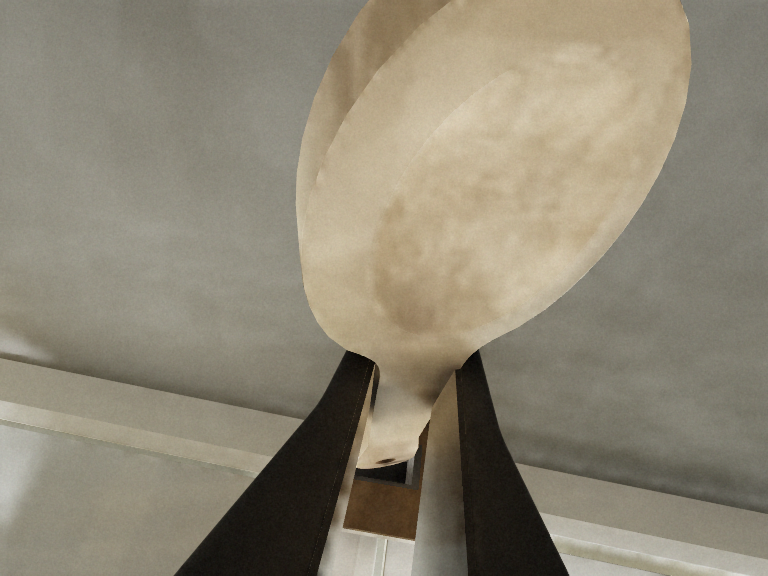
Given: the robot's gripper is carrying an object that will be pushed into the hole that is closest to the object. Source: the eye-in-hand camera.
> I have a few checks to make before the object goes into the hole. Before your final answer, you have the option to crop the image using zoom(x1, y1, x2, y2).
zoom(310, 400, 430, 520)
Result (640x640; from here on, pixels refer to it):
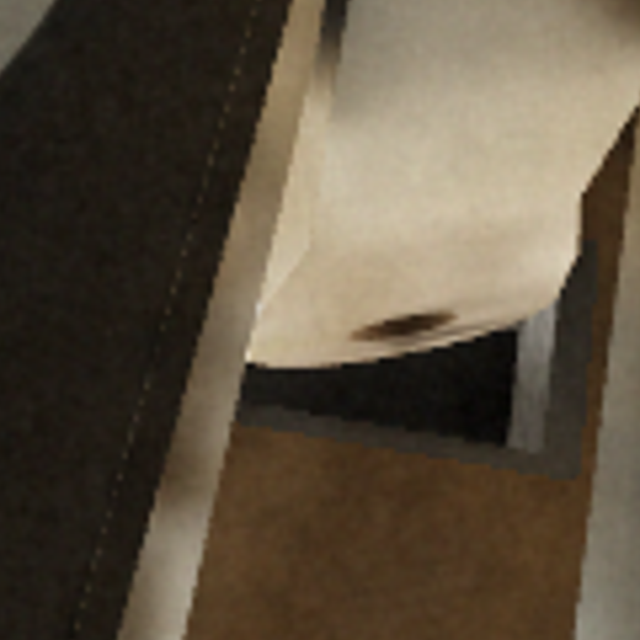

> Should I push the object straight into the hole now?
No. Turn the object 19° clockwise, as seen from its rear end. Then guide it straight in.

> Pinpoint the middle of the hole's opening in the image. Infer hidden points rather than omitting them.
[376, 322]

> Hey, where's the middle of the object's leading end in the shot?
[381, 294]

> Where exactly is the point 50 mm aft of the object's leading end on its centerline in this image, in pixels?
[447, 92]

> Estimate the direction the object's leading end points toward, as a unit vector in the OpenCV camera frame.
[-0.07, 0.56, 0.83]

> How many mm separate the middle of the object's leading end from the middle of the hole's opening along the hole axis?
Unclear from nearly end-on: about 0 to 15 mm. A side view would settle it.

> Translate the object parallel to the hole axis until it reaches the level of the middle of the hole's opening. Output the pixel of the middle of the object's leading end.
[374, 324]
